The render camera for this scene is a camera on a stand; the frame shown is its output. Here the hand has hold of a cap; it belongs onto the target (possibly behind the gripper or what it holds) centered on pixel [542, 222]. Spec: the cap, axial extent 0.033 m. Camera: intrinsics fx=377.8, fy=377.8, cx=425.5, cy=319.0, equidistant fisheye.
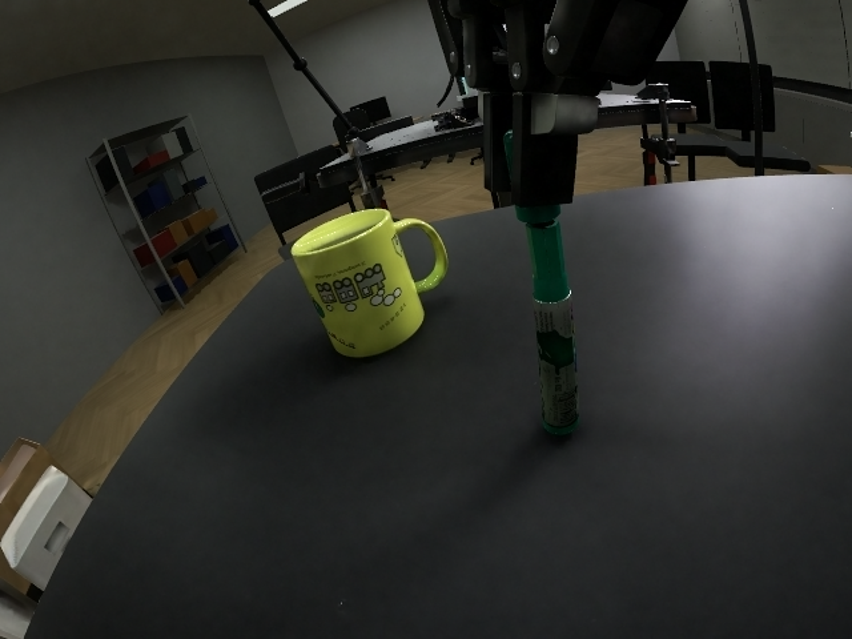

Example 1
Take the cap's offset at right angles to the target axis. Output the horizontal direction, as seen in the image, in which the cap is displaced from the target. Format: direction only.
left
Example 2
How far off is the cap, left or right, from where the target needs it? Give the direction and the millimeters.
1.0 mm left
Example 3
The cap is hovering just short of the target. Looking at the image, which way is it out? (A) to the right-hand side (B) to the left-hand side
B
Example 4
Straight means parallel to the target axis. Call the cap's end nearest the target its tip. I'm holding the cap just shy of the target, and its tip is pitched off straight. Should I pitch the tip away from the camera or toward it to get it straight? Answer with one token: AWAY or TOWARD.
TOWARD
